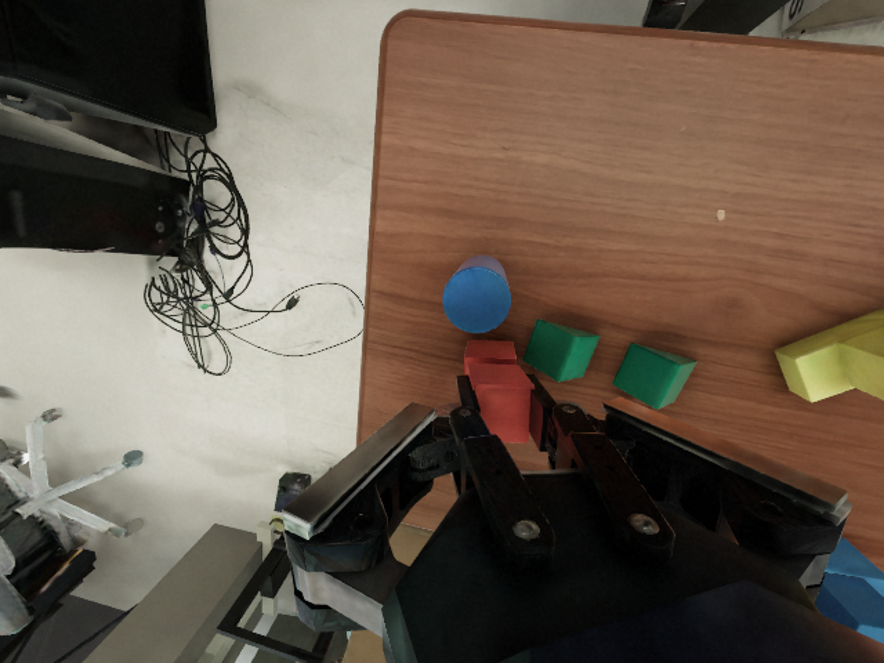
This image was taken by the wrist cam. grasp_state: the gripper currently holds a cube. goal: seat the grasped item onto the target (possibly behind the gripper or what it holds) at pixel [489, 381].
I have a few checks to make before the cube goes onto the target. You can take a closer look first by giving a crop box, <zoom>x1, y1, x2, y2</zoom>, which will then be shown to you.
<zoom>440, 330, 580, 470</zoom>
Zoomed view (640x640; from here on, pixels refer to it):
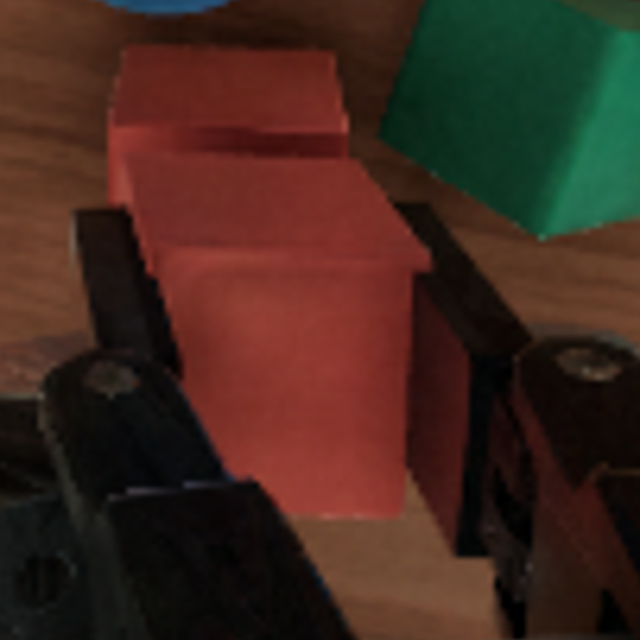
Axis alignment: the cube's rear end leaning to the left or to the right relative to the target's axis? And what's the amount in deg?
right, 10 degrees
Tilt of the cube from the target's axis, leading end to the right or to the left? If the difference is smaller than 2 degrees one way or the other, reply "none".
left
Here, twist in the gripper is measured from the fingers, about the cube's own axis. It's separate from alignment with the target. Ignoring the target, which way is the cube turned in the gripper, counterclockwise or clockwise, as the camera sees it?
It's turned clockwise in the gripper.
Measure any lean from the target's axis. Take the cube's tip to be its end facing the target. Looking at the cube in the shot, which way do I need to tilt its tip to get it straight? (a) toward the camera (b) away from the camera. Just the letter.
a
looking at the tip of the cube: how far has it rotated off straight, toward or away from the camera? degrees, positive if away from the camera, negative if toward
+5°
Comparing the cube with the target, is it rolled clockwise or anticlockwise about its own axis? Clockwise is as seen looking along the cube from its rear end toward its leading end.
clockwise
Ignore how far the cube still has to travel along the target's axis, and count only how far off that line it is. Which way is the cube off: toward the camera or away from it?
Away from the camera, 1 mm.
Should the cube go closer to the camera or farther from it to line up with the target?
Closer
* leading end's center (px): (228, 270)
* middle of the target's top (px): (223, 237)
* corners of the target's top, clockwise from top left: (105, 122), (350, 130), (339, 349), (106, 336)
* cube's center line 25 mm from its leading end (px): (270, 365)
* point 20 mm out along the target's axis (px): (221, 317)
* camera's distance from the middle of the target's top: 18.9 cm
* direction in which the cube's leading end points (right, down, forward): [-0.03, -0.23, 0.97]
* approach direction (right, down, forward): [0.15, -0.30, 0.94]
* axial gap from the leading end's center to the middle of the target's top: 0.6 cm
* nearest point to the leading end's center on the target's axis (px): (223, 259)
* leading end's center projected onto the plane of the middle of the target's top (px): (229, 247)
